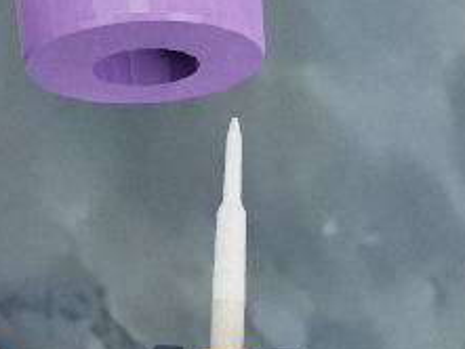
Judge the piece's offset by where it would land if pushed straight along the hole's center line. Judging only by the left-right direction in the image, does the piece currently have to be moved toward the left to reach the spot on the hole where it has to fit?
Yes

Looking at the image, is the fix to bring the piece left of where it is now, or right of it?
The fix is to bring it left.

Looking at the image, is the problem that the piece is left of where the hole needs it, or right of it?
It's right of it.

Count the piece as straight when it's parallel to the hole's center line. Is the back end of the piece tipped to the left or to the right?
left
